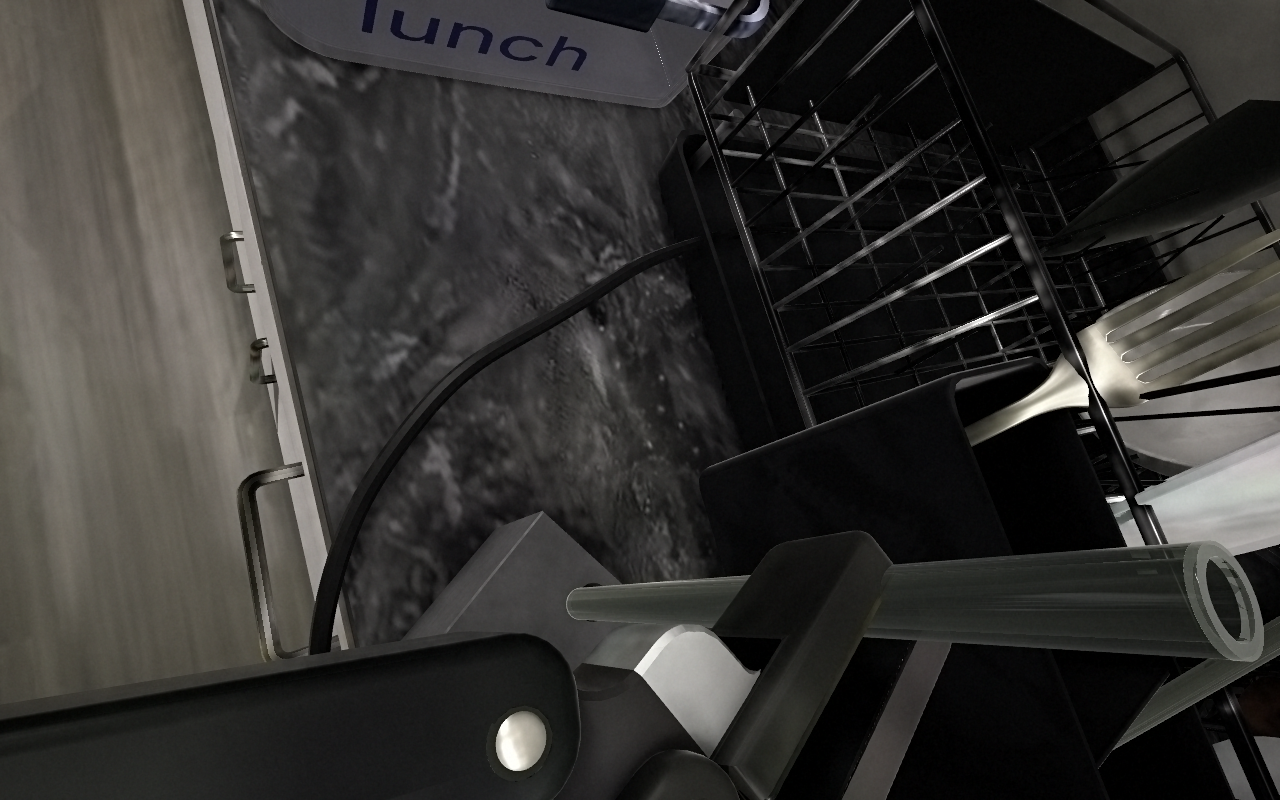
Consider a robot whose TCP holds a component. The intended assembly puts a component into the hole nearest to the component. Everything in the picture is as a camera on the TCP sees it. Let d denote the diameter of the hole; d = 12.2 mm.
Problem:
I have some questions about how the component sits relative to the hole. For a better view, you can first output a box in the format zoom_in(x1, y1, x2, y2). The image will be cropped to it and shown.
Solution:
zoom_in(500, 520, 630, 650)
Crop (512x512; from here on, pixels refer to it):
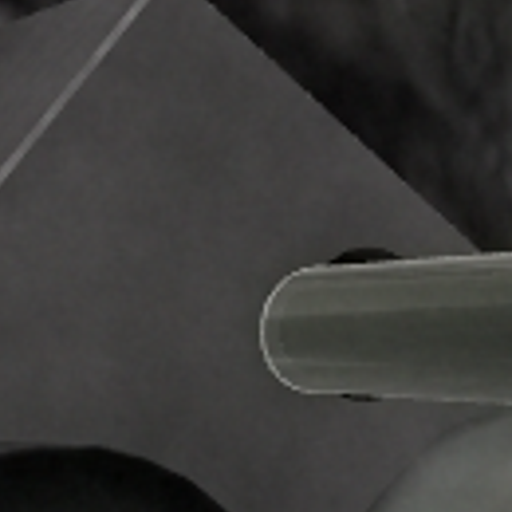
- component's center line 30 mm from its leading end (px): (463, 328)
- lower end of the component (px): (316, 329)
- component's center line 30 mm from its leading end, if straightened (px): (489, 328)
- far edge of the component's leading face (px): (372, 328)
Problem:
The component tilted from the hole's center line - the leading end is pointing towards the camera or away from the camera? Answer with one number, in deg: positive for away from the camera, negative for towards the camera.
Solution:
4
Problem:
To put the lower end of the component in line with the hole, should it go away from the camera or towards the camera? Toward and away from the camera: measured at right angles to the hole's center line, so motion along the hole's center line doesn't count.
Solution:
away
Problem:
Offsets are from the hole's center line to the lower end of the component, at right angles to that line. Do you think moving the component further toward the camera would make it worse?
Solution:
Yes
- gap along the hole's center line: 0.22 cm
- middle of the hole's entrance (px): (367, 323)
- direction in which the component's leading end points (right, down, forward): [-0.44, 0.31, 0.85]
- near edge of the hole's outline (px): (300, 323)
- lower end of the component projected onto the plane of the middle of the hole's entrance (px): (306, 329)
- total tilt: 4°
